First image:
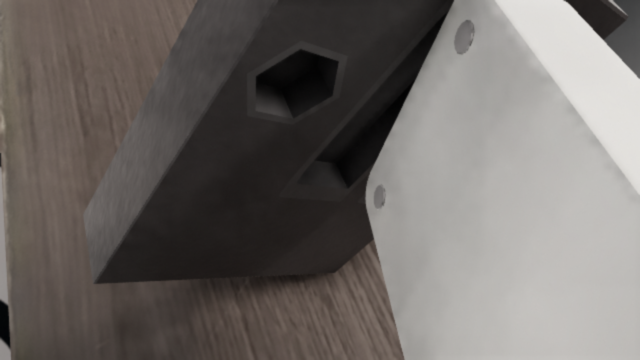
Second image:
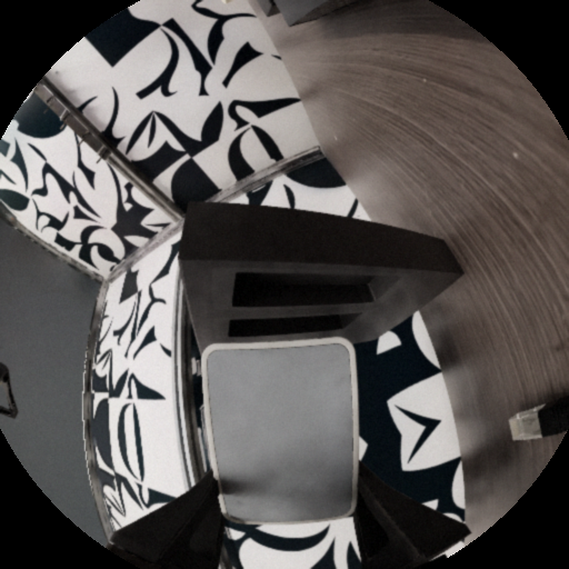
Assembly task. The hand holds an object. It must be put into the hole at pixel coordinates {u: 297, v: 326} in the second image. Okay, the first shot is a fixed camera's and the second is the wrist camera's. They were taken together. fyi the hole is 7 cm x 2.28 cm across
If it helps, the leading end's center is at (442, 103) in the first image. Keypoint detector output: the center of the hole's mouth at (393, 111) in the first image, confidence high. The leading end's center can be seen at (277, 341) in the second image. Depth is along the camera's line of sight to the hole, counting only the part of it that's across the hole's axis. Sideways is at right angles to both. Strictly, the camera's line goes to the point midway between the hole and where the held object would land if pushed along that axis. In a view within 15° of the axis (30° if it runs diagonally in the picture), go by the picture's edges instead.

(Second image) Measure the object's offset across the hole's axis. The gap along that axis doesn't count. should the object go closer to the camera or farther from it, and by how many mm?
farther from the camera, 6.1 mm
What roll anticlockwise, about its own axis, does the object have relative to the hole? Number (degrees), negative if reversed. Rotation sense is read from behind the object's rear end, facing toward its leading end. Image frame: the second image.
18
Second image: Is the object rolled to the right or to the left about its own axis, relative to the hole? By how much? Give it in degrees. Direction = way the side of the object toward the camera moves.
Left, 18 deg
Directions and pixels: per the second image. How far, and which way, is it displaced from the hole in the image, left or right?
11.1 mm left
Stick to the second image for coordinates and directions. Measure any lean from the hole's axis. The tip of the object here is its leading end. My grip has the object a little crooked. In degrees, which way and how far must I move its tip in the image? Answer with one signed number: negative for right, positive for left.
7°
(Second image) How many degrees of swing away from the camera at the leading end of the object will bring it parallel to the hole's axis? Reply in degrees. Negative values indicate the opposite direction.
15
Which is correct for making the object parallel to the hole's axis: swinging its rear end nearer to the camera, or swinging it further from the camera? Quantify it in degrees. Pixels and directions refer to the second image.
Nearer, 15 deg
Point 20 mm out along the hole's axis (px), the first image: (425, 167)
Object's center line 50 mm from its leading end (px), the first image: (518, 263)
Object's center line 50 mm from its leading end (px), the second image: (283, 439)
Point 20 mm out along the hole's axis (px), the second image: (305, 363)
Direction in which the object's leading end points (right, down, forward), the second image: [-0.06, -0.96, 0.28]
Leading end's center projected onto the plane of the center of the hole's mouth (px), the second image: (274, 326)
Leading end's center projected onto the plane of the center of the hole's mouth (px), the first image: (427, 80)
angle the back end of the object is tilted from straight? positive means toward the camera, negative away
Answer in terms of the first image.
+16°
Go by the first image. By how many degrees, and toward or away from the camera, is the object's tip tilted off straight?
16 degrees, away from the camera.
